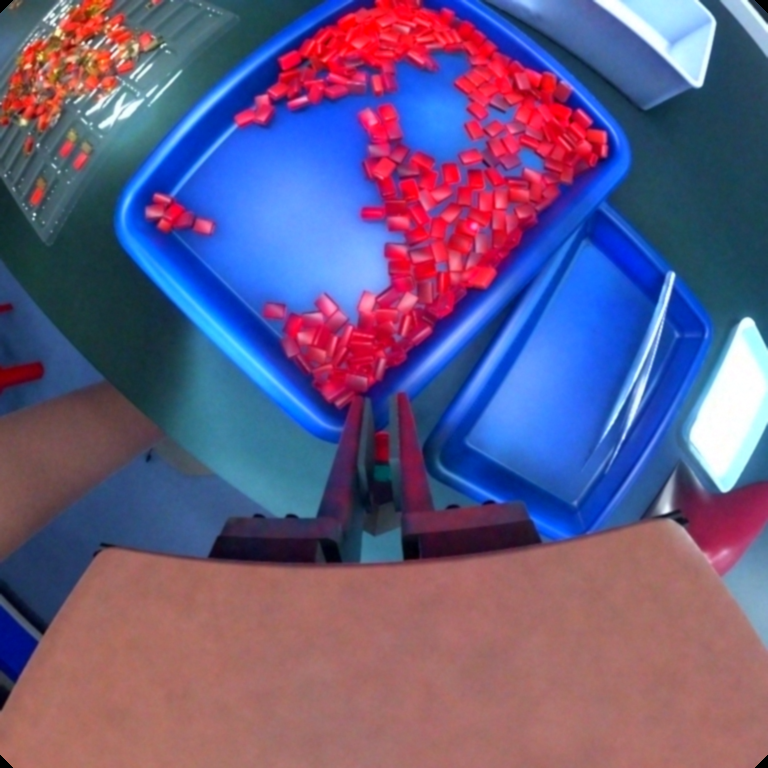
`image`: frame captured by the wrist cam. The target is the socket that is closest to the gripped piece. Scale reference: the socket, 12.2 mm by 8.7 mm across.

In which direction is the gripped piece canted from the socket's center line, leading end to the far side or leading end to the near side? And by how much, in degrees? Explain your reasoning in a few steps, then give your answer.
Leading end at (382, 458)
10 mm back along its center line: (385, 437)
If it were straight, that would be at (385, 439)
The difference has a component of 2.4 px to the far side
At about 1.46 px/mm, that's 2.4 / 1.46 = 1.6 mm
Its rear end leans asin(1.6 / 10) = 9° that way, so its leading end points to the near side
Answer: 9° to the near side
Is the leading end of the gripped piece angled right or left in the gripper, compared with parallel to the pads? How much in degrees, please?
11° left
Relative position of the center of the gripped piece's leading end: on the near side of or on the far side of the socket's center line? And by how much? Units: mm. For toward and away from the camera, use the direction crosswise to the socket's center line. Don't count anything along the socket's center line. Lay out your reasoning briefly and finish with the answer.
Leading end at (382, 458), socket at (379, 473)
Gap along the axis ≈ 8.5 mm
Pushed straight in, it lands at (380, 472)
Its miss has a component of 0.4 px to the far side
Scale that way ≈ 1.53 px/mm
Offset = 0.4 / 1.53 = 0.3 mm
Answer: 0.3 mm to the far side
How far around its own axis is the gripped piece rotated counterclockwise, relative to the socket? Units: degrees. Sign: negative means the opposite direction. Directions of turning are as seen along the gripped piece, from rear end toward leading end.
-2
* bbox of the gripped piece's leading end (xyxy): [373, 454, 392, 461]
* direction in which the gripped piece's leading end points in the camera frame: [-0.10, 0.94, 0.32]
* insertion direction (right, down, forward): [-0.11, 0.88, 0.47]
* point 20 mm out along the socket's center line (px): (384, 436)
